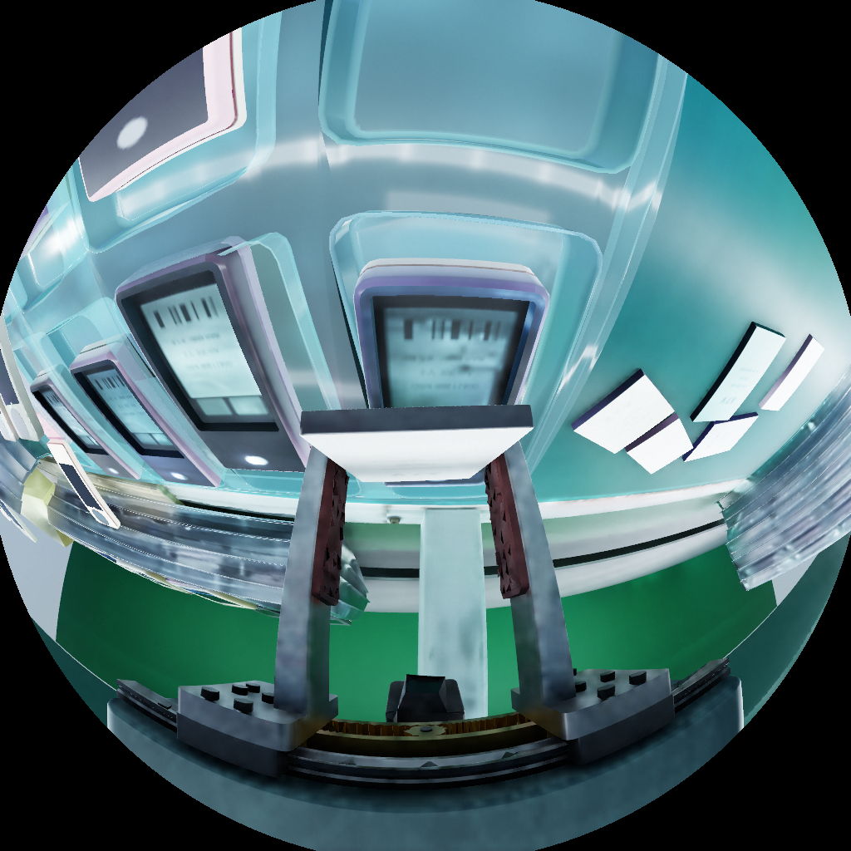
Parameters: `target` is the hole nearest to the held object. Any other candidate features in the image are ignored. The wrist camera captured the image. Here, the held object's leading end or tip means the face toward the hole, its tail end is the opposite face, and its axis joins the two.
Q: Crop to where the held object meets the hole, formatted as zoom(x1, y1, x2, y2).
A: zoom(260, 220, 640, 600)
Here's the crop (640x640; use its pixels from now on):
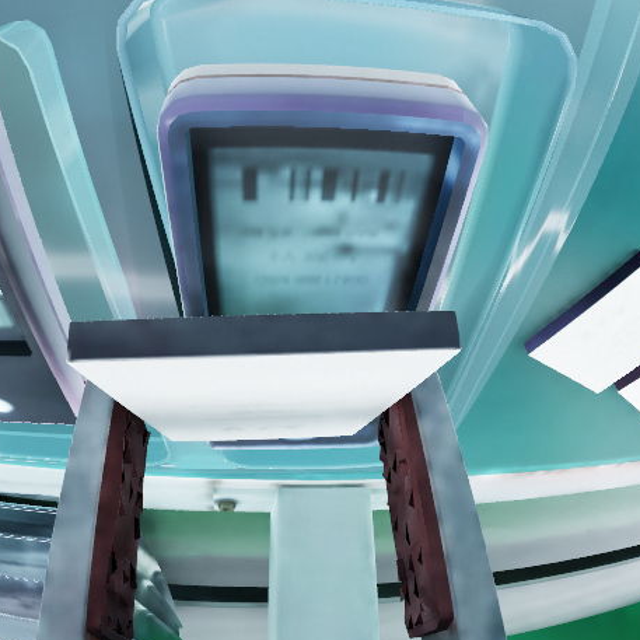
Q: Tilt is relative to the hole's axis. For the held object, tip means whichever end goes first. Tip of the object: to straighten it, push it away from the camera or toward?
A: Away
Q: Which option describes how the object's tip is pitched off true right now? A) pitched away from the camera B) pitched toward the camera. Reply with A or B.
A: B
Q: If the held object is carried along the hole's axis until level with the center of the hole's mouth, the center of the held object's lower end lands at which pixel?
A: (261, 292)
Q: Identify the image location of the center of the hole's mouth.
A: (314, 289)
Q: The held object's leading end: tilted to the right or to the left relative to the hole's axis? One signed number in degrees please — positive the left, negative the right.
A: 0
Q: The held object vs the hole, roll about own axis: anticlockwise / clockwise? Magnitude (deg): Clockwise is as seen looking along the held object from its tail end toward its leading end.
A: 0°
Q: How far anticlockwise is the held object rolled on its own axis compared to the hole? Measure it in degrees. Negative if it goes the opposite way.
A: 0
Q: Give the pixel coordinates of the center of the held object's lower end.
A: (262, 386)
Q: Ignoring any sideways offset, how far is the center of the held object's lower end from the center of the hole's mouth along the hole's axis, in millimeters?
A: 21.8 mm
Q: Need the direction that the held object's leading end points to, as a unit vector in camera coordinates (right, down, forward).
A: [-0.04, -0.95, 0.30]
